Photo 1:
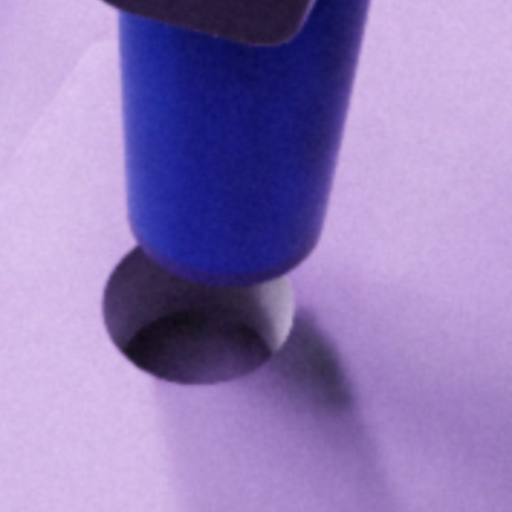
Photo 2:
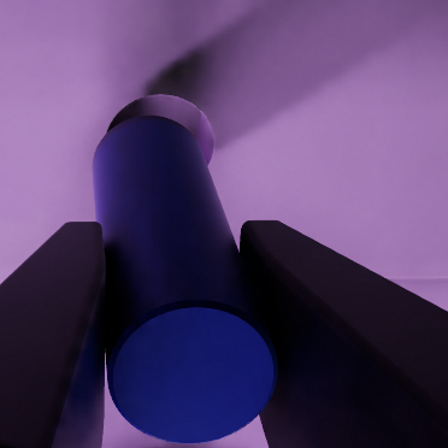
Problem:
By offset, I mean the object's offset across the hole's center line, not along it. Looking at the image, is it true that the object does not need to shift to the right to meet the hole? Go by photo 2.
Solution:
No
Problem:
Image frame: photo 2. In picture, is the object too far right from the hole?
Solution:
No
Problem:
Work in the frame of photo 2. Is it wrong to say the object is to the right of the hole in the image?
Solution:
Yes
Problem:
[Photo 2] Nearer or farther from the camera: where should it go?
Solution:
farther
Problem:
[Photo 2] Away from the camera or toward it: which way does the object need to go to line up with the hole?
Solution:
away
